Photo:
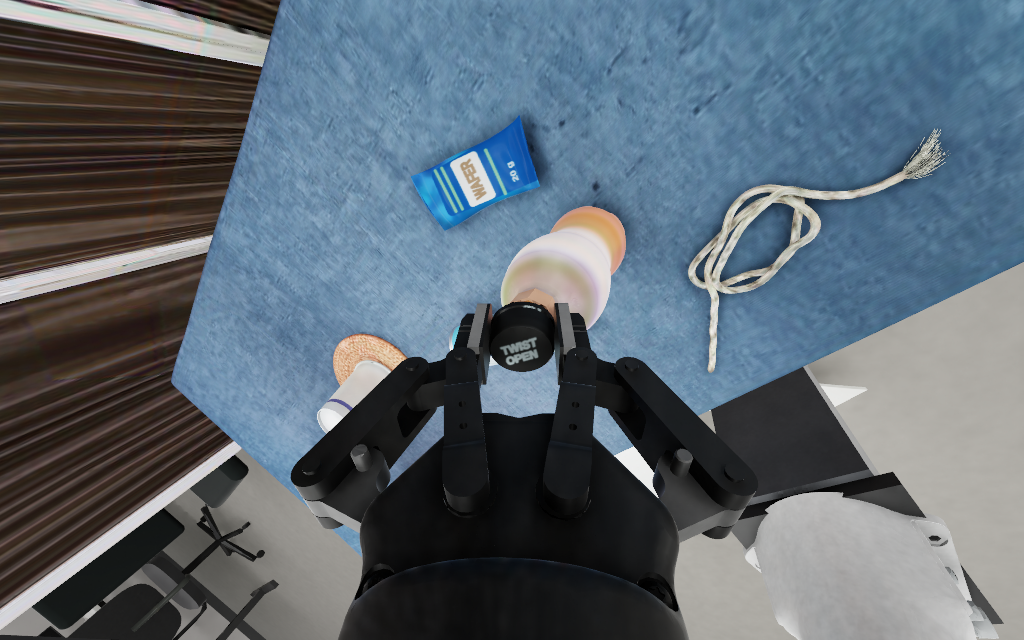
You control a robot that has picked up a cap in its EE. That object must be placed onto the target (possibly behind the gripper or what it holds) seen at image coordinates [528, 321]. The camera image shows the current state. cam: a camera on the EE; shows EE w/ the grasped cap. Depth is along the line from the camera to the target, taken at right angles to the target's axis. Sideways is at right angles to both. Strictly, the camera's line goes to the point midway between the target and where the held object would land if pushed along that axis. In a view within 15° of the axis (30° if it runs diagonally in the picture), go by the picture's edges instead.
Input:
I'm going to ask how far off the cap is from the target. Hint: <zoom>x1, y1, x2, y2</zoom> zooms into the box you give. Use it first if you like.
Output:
<zoom>500, 270, 620, 390</zoom>
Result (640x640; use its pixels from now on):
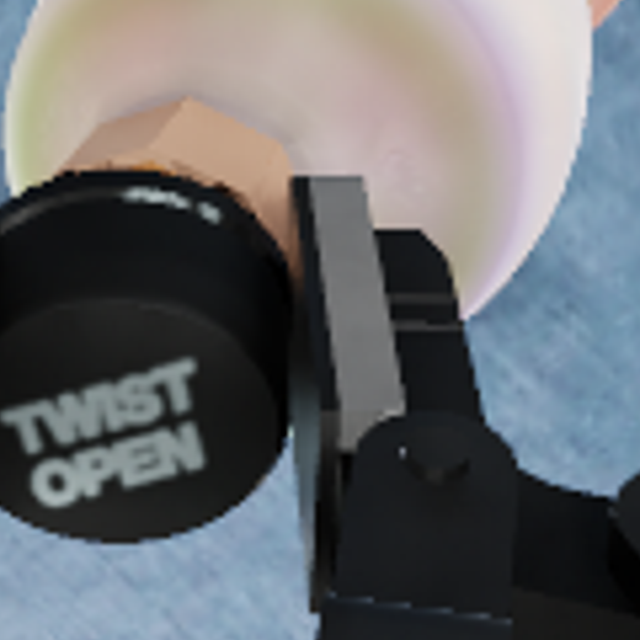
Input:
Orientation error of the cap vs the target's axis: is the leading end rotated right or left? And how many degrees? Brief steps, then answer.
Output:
Leading end at (122, 307)
10 mm back along its center line: (120, 378)
If it were straight, that would be at (88, 355)
The difference has a component of 38.5 px right
At about 11.03 px/mm, that's 38.5 / 11.03 = 3.5 mm
Its tail end leans asin(3.5 / 10) = 20° that way, so its leading end points left
Final answer: Left, 20 degrees
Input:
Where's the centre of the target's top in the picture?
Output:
(150, 274)
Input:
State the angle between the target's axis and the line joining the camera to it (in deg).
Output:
31 degrees
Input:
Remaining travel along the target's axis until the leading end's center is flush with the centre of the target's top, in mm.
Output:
8.7 mm
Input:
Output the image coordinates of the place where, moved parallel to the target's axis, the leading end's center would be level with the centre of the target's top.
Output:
(149, 268)
